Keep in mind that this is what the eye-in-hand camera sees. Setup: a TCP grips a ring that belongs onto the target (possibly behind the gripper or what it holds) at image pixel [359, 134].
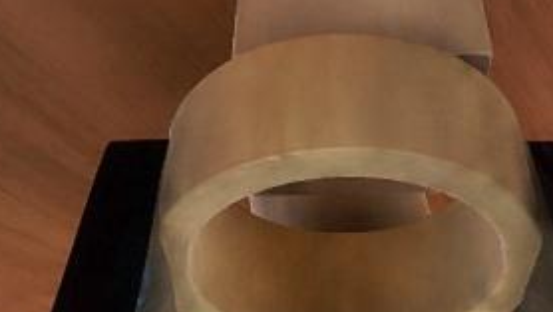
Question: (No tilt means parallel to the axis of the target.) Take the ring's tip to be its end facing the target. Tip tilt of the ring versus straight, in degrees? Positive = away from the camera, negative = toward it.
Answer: +4°
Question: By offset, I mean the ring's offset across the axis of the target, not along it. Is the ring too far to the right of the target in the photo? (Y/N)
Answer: N
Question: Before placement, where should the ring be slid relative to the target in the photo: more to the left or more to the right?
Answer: It should be slid more to the right.
